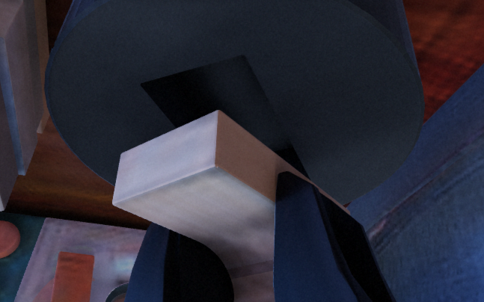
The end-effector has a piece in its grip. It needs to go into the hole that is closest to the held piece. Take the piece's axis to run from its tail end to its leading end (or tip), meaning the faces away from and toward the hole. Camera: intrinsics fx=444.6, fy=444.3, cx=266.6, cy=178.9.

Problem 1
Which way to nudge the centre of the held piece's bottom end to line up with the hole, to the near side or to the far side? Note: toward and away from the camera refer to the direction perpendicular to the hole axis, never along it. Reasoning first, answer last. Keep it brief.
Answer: Leading end at [249, 185], hole at [237, 139]
Gap along the axis ≈ 23.5 mm
Pushed straight in, it lands at [253, 117]
Its miss has a component of 23.3 px to the near side
Scale that way ≈ 2.13 px/mm
Offset = 23.3 / 2.13 = 10.9 mm
Final answer: Far side
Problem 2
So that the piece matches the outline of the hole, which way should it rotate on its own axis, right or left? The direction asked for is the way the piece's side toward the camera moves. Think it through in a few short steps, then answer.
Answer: Across its leading end, its midline runs from [206, 199] to [298, 169]
Matched to the hole, that would run from [199, 193] to [303, 175]
So it's rolled about 14° left
Final answer: Right
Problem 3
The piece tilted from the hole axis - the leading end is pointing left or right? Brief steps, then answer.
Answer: Leading end at [249, 185]
20 mm back along its center line: [248, 258]
If it were straight, that would be at [245, 256]
The difference has a component of 2.7 px right
At about 4.19 px/mm, that's 2.7 / 4.19 = 0.6 mm
Its tail end leans asin(0.6 / 20) = 2° that way, so its leading end points left
Final answer: Left
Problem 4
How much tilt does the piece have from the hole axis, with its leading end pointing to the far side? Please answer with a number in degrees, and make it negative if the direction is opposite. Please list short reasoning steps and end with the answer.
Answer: If it were straight, the piece would be seen about 58° from end-on
It's seen about 63° from end-on
Its tail end leans 63 - 58 = 5° to the far side, so its leading end points to the near side
Final answer: -5
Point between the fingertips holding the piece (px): [257, 206]
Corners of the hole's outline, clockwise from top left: [139, 83], [244, 54], [311, 181], [232, 195]
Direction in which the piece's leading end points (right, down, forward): [0.00, -0.88, 0.47]
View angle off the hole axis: 52°
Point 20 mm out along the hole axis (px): [232, 194]
